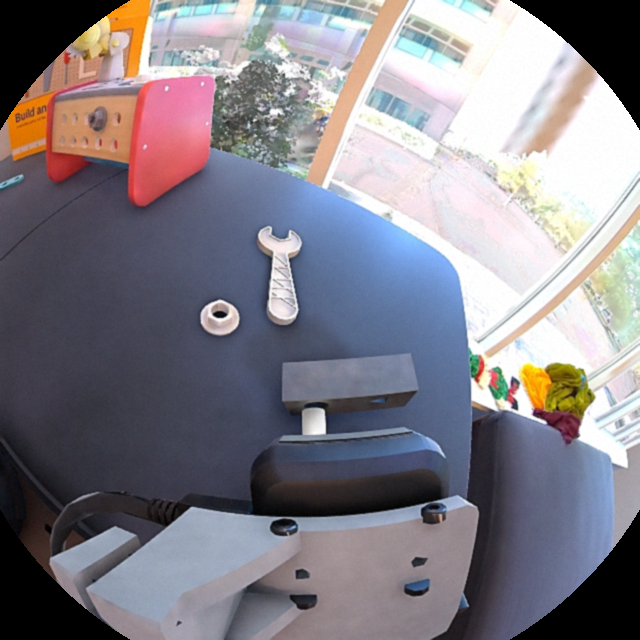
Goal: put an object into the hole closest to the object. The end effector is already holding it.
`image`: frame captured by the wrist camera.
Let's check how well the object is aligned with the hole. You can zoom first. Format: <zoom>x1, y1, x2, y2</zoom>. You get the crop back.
<zoom>270, 370, 370, 470</zoom>
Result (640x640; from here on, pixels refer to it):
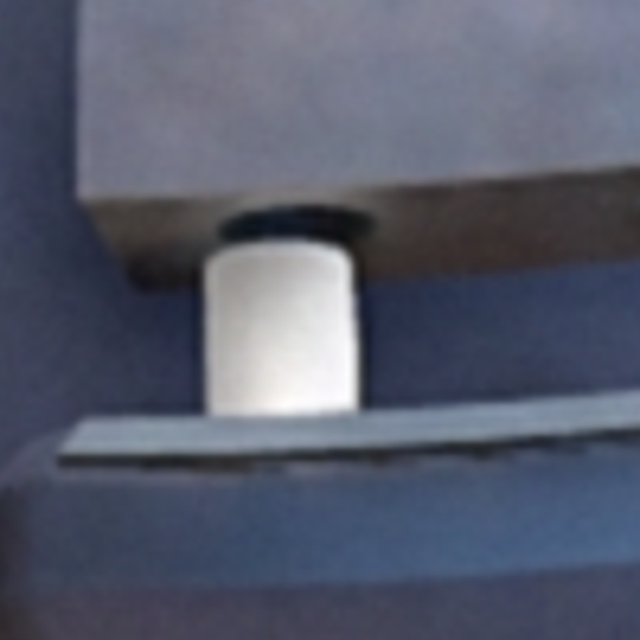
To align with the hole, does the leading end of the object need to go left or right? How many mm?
Right, 2 mm
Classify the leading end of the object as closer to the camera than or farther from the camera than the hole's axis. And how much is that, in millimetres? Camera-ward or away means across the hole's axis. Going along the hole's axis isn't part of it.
Unclear from this view: probably between 2 mm closer and 9 mm farther. I'd look again from closer, or from another side.
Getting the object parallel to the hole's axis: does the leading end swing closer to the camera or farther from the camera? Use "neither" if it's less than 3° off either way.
neither
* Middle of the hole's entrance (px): (298, 228)
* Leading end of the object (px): (277, 258)
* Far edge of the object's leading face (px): (278, 276)
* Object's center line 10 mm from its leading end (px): (281, 350)
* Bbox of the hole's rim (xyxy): [217, 205, 378, 250]
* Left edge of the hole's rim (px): (216, 231)
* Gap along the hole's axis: 2 mm
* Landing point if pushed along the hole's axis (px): (277, 242)
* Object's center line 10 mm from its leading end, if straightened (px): (281, 350)
